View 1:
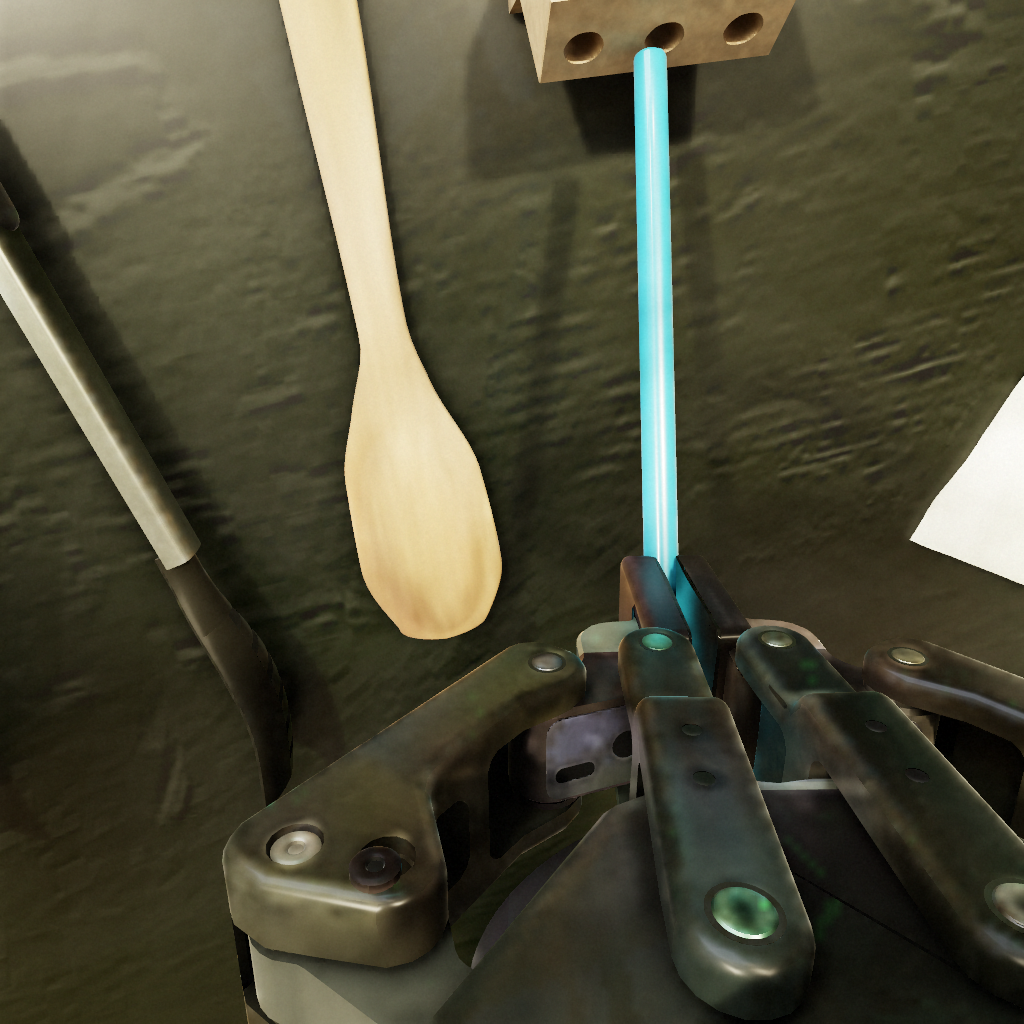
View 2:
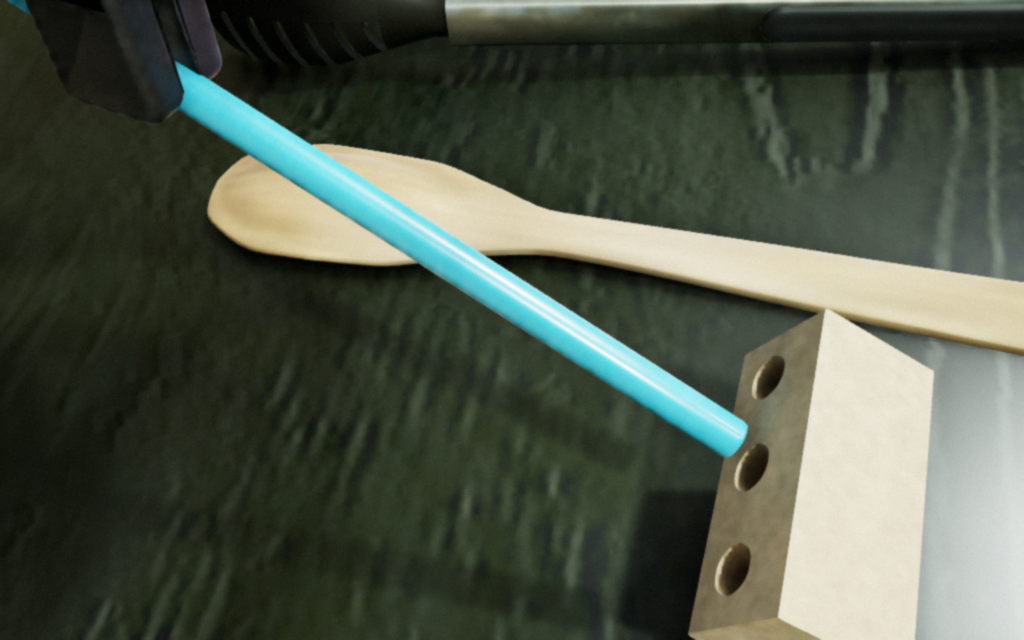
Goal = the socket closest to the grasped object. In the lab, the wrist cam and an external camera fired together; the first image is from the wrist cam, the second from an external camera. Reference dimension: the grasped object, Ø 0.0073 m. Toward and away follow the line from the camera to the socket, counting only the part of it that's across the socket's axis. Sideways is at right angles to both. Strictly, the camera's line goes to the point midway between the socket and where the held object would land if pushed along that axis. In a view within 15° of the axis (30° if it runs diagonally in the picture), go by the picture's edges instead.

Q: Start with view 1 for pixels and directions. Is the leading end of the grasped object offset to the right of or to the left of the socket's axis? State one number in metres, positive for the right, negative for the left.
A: -0.0038
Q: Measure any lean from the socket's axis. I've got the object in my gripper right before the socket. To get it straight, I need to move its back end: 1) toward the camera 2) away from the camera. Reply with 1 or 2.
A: 1
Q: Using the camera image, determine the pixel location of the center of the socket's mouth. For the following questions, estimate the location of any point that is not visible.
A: (664, 38)
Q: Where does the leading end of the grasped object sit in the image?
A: (650, 55)
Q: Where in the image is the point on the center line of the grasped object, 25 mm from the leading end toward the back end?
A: (652, 163)
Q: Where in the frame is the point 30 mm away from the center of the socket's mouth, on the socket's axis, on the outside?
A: (695, 157)
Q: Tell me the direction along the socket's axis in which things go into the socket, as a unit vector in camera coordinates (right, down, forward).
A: [-0.19, -0.96, 0.18]
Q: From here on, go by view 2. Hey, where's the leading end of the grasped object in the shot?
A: (737, 442)
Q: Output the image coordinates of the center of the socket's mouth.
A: (751, 467)
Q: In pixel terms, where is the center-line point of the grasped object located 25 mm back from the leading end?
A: (616, 364)
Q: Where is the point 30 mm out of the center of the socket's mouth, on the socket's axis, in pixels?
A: (603, 388)
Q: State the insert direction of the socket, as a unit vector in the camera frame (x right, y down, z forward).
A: [0.86, 0.46, 0.21]
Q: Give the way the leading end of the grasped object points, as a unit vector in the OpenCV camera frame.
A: [0.84, 0.54, 0.01]
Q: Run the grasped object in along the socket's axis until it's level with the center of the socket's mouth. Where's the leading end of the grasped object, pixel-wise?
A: (751, 449)
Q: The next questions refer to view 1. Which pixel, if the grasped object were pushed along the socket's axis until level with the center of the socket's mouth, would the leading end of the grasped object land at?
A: (647, 43)
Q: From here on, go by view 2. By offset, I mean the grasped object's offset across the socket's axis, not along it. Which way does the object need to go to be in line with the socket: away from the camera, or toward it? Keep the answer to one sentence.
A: It needs to go toward the camera.
